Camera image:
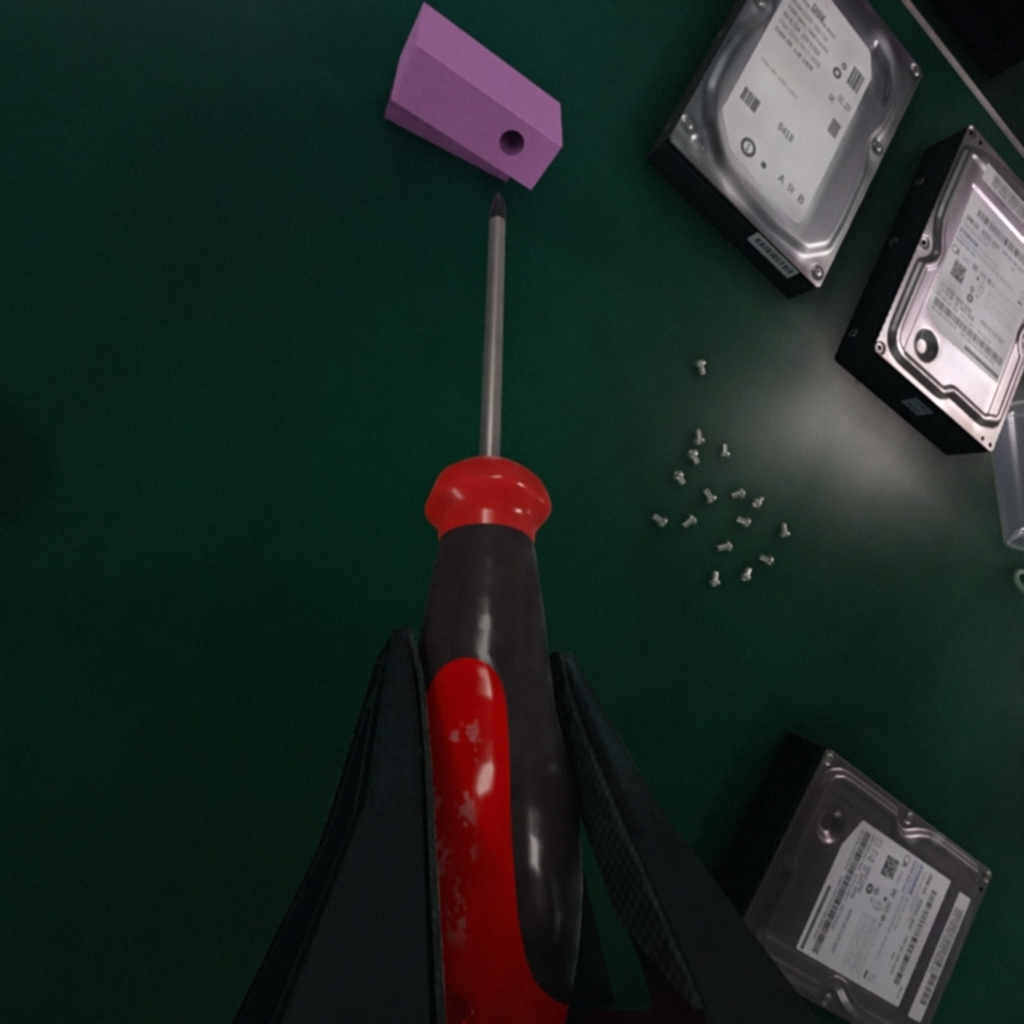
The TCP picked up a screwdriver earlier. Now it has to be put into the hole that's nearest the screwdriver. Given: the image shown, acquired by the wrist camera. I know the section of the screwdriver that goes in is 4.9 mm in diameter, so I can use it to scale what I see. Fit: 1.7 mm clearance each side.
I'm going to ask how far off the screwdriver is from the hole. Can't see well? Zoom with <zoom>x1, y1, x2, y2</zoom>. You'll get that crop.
<zoom>440, 90, 620, 270</zoom>
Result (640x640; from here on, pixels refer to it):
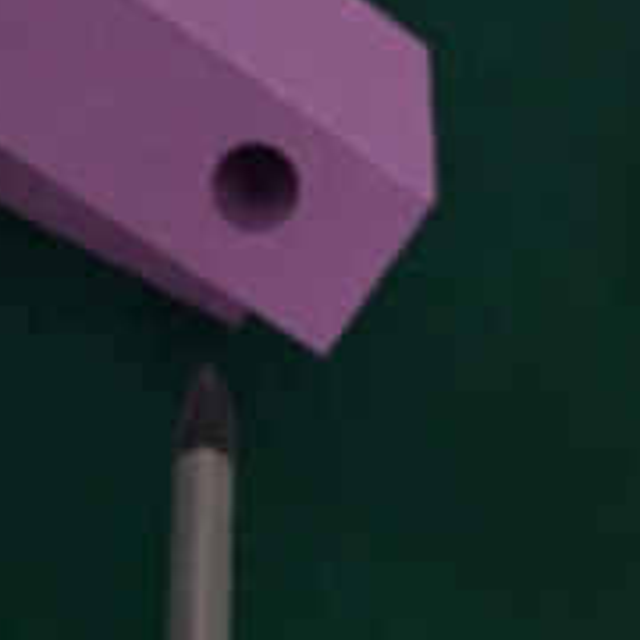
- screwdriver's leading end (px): (207, 371)
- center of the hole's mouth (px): (255, 188)
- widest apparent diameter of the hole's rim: 92 px
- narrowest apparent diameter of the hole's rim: 88 px
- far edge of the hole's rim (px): (253, 233)
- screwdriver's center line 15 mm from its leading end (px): (202, 481)
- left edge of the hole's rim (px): (210, 185)
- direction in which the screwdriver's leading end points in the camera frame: [0.02, -0.87, 0.50]
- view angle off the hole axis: 28.4°
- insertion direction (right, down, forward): [0.01, -0.86, 0.51]
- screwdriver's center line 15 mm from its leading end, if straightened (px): (202, 479)
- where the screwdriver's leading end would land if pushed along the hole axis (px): (214, 187)
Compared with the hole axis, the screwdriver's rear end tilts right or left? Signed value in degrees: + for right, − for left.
-0.1
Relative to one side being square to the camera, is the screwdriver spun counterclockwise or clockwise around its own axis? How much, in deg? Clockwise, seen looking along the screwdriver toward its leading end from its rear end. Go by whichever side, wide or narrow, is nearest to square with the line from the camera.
29.5° clockwise
